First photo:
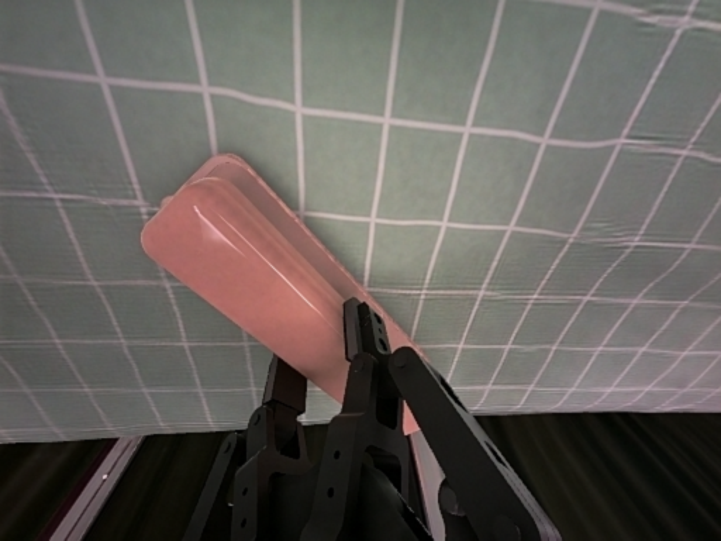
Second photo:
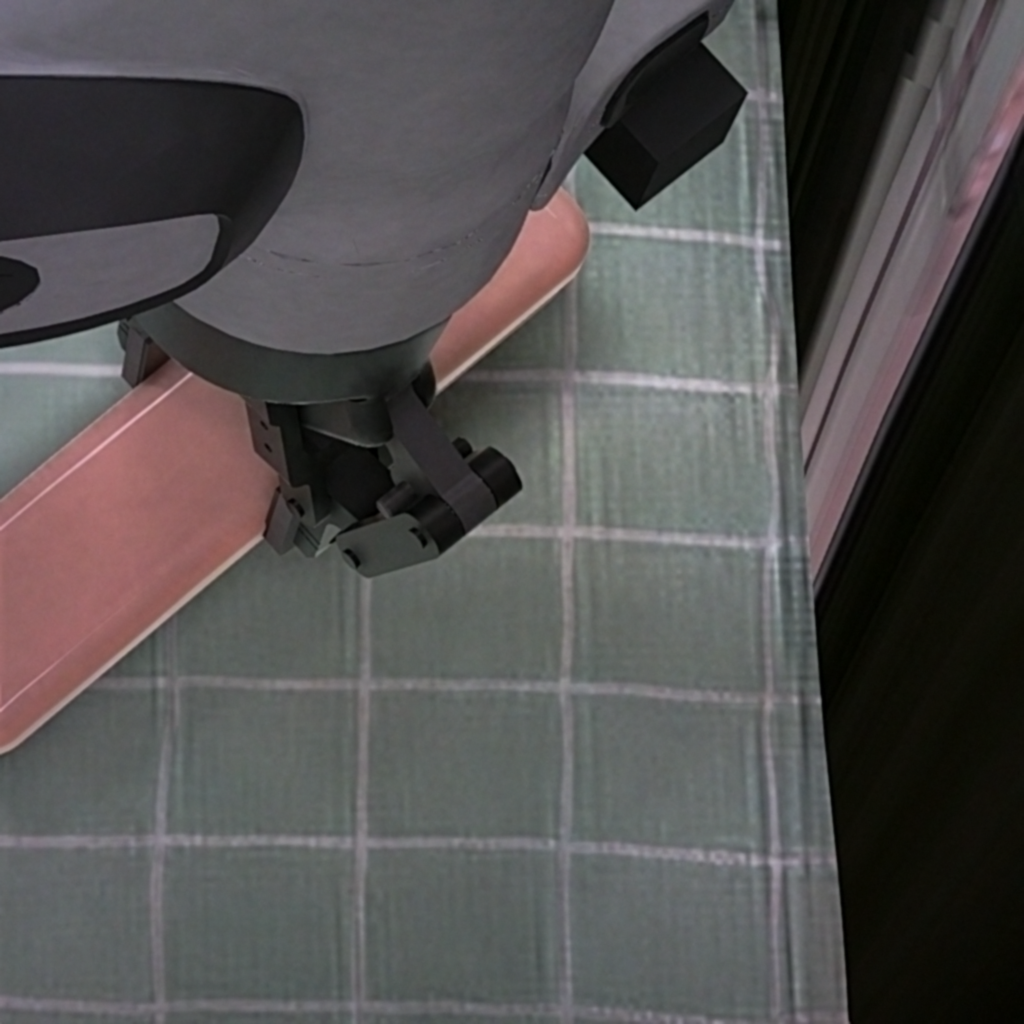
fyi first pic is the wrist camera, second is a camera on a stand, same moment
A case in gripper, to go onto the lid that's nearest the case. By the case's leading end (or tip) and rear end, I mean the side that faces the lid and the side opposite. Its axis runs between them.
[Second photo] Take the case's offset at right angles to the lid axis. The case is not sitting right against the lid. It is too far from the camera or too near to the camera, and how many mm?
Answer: Too near to the camera, by 1 mm.
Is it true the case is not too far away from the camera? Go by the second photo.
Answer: Yes
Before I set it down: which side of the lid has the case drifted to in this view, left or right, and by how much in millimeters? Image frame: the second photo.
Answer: Right, 5 millimeters
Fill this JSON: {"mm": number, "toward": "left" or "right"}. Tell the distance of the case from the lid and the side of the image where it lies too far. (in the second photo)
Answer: {"mm": 5, "toward": "right"}
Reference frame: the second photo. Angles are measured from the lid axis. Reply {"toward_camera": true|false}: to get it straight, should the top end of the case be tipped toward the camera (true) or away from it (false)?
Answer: {"toward_camera": false}
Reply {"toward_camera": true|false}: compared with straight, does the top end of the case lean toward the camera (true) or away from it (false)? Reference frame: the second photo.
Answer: {"toward_camera": true}
